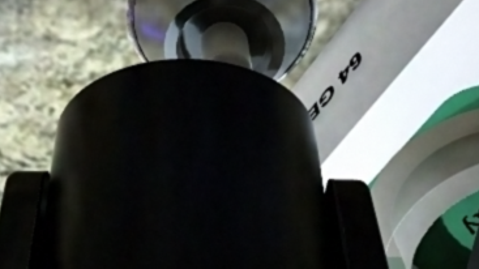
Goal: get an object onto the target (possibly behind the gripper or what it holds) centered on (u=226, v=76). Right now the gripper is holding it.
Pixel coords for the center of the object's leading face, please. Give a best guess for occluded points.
x=185, y=144
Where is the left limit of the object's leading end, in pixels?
x=57, y=147
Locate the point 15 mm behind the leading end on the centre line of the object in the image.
x=185, y=210
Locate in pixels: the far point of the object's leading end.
x=190, y=213
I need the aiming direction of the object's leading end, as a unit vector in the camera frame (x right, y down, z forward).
[0.02, -0.71, 0.70]
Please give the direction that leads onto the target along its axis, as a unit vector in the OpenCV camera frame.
[0.03, -0.44, 0.90]
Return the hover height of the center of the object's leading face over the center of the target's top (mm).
28
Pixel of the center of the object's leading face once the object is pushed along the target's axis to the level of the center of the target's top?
x=185, y=76
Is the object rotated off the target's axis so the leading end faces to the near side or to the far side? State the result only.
Near side
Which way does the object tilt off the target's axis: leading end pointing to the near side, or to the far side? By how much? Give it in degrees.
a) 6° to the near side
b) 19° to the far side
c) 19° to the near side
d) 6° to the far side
c
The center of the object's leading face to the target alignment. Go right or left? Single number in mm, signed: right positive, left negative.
9
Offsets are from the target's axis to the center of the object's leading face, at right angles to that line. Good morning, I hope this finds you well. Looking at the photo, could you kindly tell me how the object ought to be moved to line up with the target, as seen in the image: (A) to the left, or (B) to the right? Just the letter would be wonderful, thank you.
B
